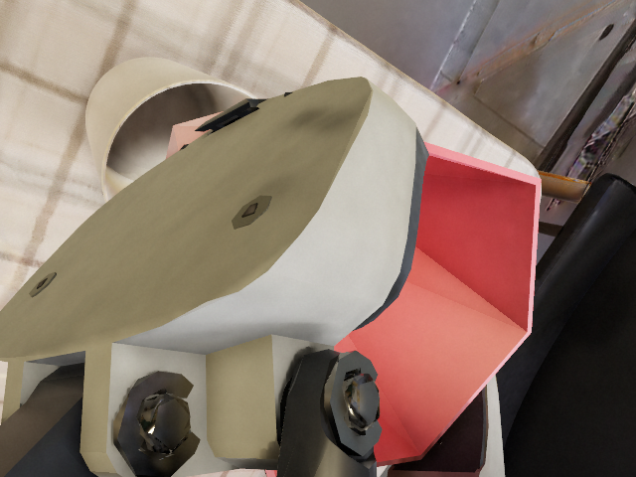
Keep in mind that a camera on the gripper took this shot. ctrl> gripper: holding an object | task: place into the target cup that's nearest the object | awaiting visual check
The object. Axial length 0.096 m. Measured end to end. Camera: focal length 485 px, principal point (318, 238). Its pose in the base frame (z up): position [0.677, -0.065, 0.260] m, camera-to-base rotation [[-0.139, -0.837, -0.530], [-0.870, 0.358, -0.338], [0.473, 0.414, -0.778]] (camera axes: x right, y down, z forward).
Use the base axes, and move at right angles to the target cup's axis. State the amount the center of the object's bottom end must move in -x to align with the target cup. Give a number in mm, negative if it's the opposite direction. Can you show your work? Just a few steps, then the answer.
Move right ≈ -3.2 mm, along [-0.16, -0.99, 0.00]
Move down in the image ≈ 6.4 mm, along [-0.99, 0.16, 0.00]
x: -3.2 × -0.16 + 6.4 × -0.99 = -5.8 mm
=> 5.8
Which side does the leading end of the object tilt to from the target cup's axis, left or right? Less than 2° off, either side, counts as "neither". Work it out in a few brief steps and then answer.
Leading end at (234, 182)
50 mm back along its center line: (297, 235)
If it were straight, that would be at (299, 245)
The difference has a component of 1.4 px left
At about 3.59 px/mm, that's 1.4 / 3.59 = 0.4 mm
Its tail end leans asin(0.4 / 50) = 0° that way
=> neither
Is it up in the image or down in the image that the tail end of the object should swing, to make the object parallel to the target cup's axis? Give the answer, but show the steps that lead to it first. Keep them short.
Leading end at (234, 182)
50 mm back along its center line: (297, 235)
If it were straight, that would be at (299, 245)
The difference has a component of 10.0 px up in the image
At about 3.41 px/mm, that's 10.0 / 3.41 = 2.9 mm
Its tail end leans asin(2.9 / 50) = 3° that way, so its leading end points down in the image
=> down
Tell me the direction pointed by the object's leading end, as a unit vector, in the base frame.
[-0.06, 0.00, -1.00]
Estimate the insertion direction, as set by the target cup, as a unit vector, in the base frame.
[0.00, 0.00, -1.00]
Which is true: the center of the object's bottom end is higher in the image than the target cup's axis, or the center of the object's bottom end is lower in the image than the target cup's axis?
higher
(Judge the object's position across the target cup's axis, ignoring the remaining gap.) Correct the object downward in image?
Yes
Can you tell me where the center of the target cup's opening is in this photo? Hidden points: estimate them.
(204, 178)
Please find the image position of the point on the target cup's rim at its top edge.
(193, 82)
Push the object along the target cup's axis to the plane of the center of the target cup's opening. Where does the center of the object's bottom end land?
(211, 160)
